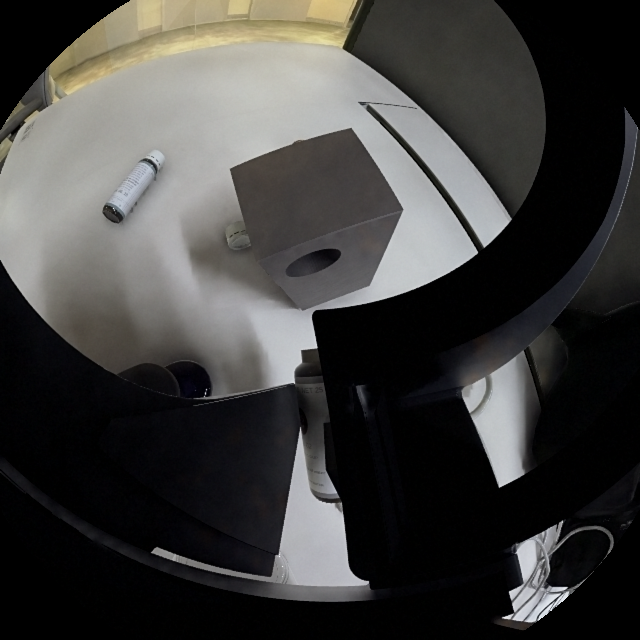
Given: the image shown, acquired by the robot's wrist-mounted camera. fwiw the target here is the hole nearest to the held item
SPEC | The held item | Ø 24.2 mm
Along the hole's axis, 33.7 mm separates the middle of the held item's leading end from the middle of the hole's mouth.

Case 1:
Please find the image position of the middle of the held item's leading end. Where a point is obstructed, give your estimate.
(319, 348)

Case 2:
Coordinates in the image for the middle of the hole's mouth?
(313, 263)

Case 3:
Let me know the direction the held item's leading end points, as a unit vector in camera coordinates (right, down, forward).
[-0.11, -0.99, 0.11]

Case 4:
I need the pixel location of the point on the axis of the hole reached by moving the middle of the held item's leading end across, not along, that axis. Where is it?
(342, 338)

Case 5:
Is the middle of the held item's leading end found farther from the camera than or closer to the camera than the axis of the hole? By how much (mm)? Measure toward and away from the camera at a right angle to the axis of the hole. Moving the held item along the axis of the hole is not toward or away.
8 mm farther

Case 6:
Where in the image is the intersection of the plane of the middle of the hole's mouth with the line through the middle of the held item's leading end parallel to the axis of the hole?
(293, 277)

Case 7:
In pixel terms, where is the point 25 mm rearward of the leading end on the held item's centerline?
(325, 404)

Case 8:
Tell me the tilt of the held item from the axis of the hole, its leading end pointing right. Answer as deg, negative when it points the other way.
+13.7

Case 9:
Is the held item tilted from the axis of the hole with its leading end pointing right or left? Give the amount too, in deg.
13.7° right
